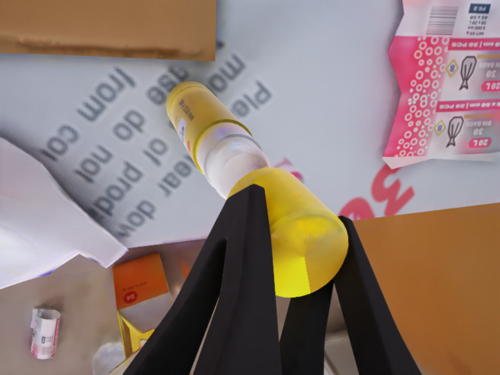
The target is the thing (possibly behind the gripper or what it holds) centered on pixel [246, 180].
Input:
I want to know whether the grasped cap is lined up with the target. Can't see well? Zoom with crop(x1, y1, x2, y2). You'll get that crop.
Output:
crop(170, 140, 340, 310)
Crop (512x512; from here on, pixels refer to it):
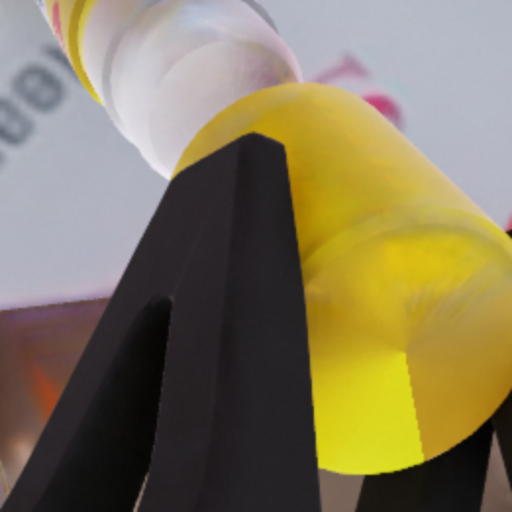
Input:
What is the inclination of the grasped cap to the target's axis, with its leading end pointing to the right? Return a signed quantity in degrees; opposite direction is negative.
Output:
0
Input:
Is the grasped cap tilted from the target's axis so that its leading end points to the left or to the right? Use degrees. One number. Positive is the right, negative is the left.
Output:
0
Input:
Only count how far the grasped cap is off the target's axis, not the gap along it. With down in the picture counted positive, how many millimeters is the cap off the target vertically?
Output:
2 mm
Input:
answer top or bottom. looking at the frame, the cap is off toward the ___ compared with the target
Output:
bottom
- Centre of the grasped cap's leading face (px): [287, 202]
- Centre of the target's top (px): [230, 120]
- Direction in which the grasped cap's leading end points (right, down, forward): [-0.31, -0.39, 0.87]
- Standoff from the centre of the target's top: 17 mm
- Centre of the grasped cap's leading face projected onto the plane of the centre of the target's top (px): [237, 135]
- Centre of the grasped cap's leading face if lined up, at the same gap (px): [280, 185]
